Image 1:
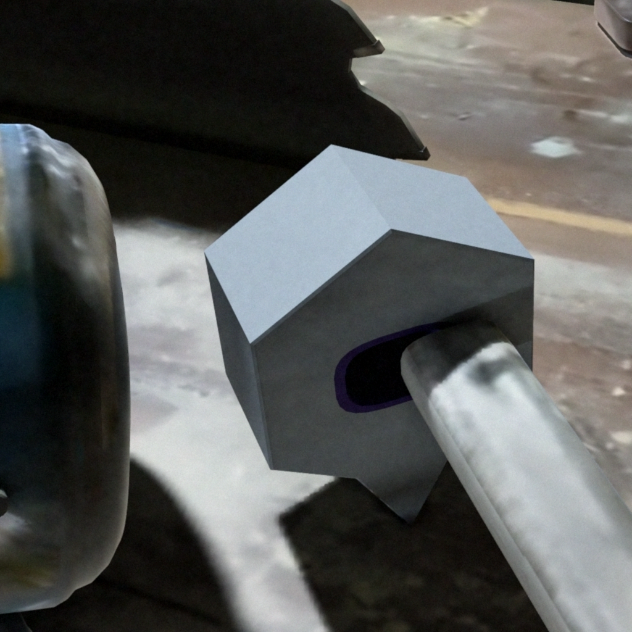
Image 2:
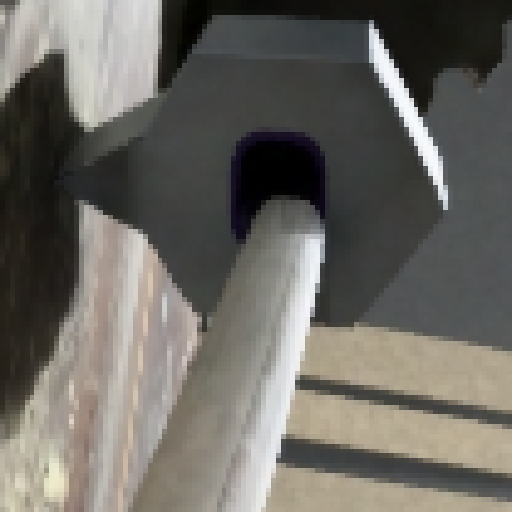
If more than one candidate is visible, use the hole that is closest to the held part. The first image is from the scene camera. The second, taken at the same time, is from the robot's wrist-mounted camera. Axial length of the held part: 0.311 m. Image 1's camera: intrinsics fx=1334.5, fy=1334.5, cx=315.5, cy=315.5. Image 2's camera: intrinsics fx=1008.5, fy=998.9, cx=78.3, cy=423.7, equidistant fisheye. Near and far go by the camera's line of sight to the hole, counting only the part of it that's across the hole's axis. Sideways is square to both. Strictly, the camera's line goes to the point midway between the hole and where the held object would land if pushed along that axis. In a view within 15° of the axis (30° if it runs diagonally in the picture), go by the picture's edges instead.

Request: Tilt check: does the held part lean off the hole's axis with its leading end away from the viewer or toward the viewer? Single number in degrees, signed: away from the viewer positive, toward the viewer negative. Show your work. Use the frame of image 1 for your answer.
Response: If it were straight, the held part would be seen about 46° from end-on
It's seen about 50° from end-on
Its tail end leans 50 - 46 = 4° away from the viewer, so its leading end points toward the viewer
Answer: -4
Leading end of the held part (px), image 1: (448, 350)
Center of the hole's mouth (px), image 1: (401, 367)
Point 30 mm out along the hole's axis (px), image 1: (452, 449)
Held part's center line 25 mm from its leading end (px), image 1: (494, 421)
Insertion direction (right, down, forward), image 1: [-0.33, -0.58, 0.75]
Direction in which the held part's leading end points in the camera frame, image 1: [-0.35, -0.62, 0.70]
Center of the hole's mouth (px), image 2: (278, 196)
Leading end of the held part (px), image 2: (288, 243)
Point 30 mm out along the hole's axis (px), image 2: (266, 250)
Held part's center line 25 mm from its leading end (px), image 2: (272, 292)
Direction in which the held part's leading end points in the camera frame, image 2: [0.31, -0.59, 0.75]
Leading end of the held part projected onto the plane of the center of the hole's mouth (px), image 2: (289, 239)
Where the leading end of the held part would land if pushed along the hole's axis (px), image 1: (444, 344)
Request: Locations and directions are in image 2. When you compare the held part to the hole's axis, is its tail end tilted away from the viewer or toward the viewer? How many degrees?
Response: 1° away
